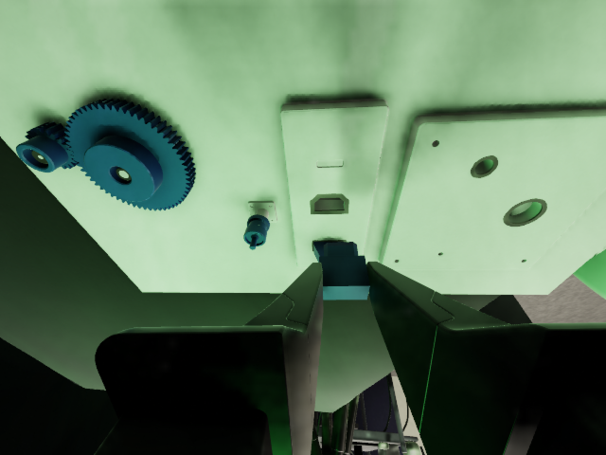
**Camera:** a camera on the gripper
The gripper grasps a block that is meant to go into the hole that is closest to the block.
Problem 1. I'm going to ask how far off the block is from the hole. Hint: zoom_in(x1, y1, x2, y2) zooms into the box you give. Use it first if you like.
zoom_in(230, 180, 400, 350)
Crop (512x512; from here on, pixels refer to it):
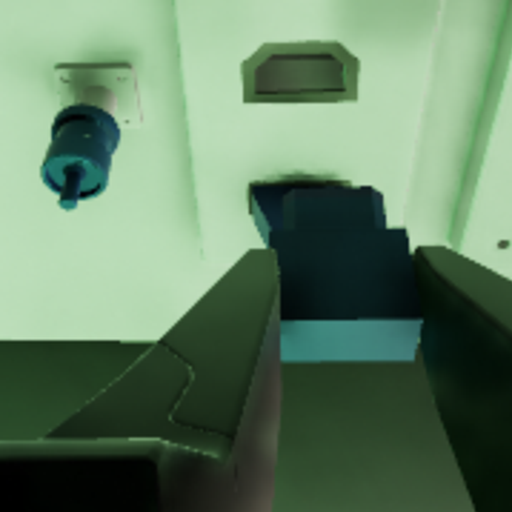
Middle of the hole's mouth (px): [300, 73]
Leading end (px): [332, 201]
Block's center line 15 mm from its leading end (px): [339, 276]
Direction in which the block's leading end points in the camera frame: [0.04, -0.72, 0.70]
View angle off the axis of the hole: 37°
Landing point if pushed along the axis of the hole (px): [320, 81]
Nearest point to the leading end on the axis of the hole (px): [308, 193]
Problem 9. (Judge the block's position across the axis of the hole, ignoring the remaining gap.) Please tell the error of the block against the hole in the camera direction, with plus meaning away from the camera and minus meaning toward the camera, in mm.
+3 mm
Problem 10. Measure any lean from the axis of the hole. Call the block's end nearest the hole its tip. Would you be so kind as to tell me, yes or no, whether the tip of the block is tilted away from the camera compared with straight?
No
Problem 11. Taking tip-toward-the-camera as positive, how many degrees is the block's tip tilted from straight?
3 degrees
